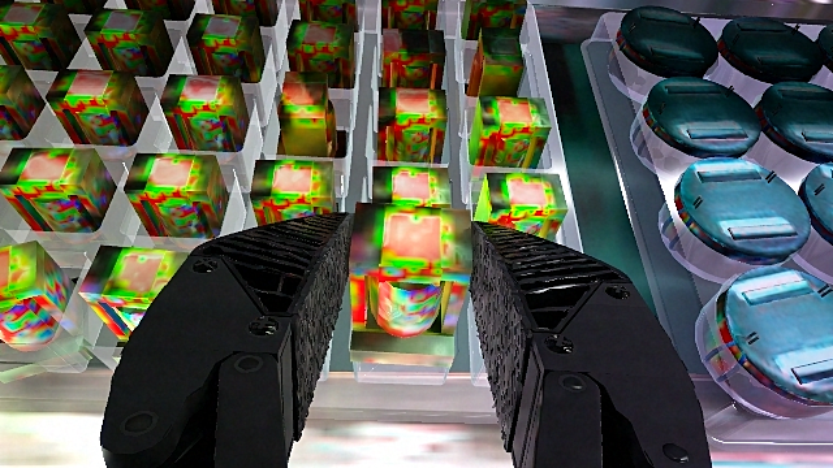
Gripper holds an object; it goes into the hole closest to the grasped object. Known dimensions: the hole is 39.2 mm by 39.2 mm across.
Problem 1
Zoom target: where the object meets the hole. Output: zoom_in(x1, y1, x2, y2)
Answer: zoom_in(230, 128, 570, 468)
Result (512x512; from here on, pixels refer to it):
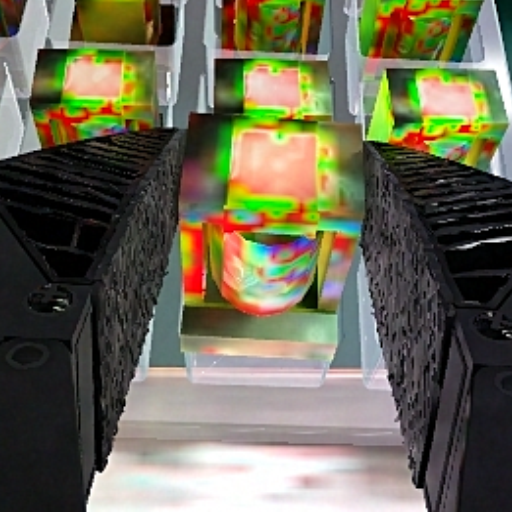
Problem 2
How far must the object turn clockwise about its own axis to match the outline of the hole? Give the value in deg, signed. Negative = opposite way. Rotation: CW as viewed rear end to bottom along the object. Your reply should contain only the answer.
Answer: -1.3
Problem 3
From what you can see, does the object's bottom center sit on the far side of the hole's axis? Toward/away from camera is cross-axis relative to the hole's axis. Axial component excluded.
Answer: No
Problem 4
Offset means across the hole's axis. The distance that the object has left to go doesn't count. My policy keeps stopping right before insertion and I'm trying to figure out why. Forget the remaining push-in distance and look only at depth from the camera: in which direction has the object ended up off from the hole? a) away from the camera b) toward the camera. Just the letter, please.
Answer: b
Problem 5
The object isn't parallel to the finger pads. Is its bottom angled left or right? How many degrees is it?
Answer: Left, 0.6 degrees
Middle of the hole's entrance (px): (263, 271)
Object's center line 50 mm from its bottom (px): (273, 167)
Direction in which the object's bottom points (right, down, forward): [-0.07, 0.58, 0.81]
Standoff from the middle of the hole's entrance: 18.5 mm
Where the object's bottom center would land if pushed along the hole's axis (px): (255, 325)
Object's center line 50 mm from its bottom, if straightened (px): (273, 168)
